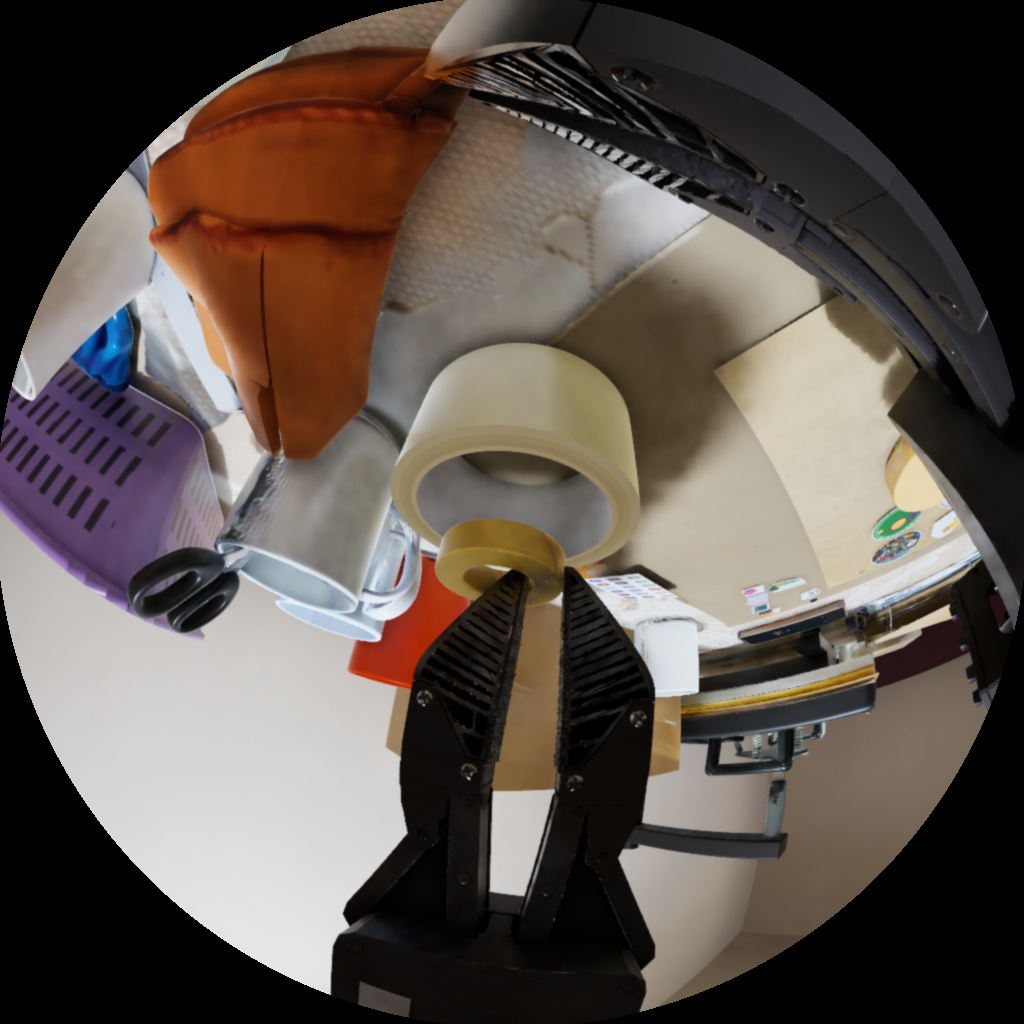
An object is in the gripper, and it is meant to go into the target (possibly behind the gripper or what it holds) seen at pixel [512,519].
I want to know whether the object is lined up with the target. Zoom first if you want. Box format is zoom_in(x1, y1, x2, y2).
zoom_in(360, 310, 750, 700)
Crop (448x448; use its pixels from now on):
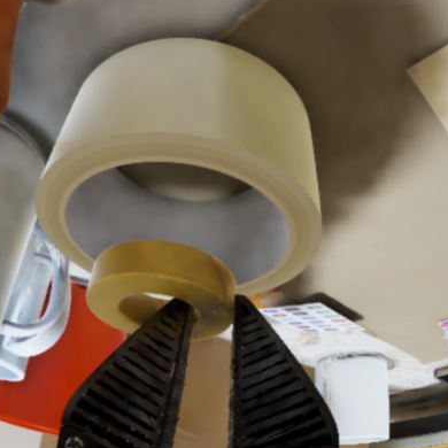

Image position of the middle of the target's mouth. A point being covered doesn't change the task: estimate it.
[175, 240]

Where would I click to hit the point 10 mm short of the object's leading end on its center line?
[159, 308]

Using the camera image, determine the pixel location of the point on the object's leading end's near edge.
[169, 240]

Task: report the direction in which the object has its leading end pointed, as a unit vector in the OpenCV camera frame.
[0.13, -0.79, 0.59]

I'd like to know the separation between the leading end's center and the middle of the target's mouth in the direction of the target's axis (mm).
13.6 mm

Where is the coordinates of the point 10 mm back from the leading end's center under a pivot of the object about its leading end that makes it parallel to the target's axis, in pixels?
[159, 309]

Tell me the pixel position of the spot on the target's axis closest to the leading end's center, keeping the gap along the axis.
[169, 275]

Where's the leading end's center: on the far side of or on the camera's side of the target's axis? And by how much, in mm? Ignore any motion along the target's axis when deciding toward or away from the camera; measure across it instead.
far side, 4.3 mm

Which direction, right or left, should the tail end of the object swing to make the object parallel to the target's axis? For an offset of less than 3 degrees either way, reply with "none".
none

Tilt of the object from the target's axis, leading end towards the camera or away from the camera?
away

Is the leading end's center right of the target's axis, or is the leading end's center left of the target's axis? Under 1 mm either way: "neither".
left

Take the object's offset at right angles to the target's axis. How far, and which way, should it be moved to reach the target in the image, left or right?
1.6 mm right
